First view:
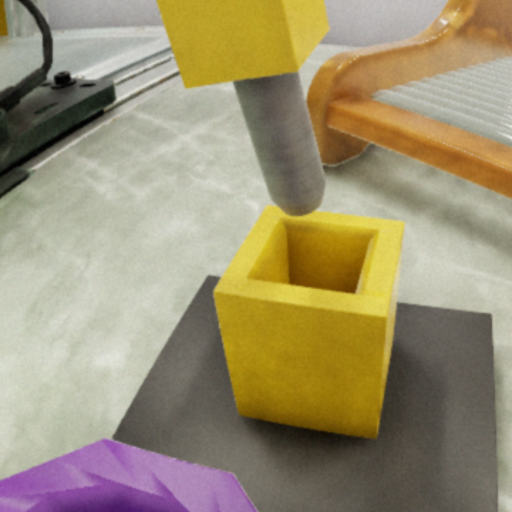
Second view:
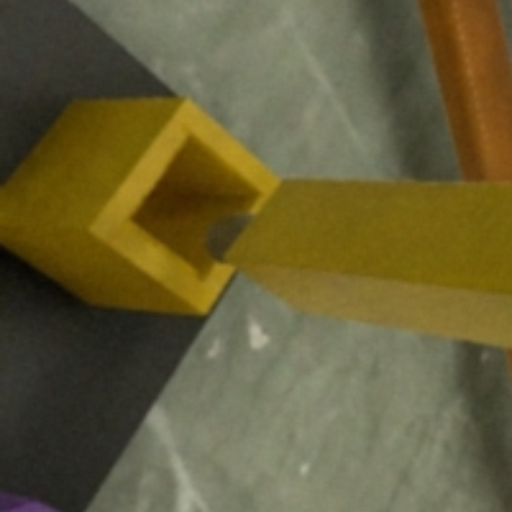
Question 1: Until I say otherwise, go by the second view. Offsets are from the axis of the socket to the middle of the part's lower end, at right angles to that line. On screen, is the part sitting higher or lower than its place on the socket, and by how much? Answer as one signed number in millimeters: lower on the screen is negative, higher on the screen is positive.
-4.7 mm
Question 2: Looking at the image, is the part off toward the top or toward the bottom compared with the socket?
It's off toward the bottom of the image.
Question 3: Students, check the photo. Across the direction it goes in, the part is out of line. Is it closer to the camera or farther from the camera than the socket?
Closer
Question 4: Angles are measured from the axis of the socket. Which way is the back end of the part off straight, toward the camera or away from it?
Toward the camera, by 14°.
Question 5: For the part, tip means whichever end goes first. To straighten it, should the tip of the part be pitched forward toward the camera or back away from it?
The tip should be pitched forward toward the camera.
